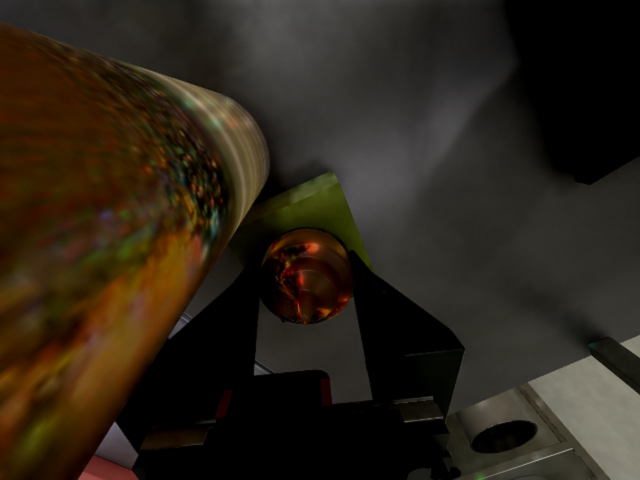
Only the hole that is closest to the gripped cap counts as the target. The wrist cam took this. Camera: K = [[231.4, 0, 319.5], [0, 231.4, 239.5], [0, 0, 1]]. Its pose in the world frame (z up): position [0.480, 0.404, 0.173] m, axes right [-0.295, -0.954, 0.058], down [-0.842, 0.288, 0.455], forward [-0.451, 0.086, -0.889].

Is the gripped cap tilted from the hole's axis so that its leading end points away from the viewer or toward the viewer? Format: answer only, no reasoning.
away

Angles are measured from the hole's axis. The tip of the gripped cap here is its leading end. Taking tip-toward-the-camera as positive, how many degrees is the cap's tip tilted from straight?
-5 degrees

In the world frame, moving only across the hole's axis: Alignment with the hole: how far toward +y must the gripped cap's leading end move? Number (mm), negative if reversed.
-1

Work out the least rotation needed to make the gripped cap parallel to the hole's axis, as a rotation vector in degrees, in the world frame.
[-1, -5, 0]

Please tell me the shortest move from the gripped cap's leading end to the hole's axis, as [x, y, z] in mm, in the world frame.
[-0.6, -1.0, 0.0]

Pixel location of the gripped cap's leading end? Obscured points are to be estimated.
(306, 269)

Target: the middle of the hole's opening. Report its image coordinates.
(308, 265)

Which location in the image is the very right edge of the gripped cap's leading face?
(349, 268)

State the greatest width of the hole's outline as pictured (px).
86 px

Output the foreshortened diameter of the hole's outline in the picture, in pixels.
72 px

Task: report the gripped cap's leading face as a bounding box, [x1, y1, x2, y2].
[262, 228, 349, 304]

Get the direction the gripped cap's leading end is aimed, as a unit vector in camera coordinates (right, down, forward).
[-0.05, -0.38, 0.92]

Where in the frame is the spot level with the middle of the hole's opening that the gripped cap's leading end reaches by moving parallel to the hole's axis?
(306, 265)

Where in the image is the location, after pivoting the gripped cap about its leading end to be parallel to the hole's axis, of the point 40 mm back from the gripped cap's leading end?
(306, 313)
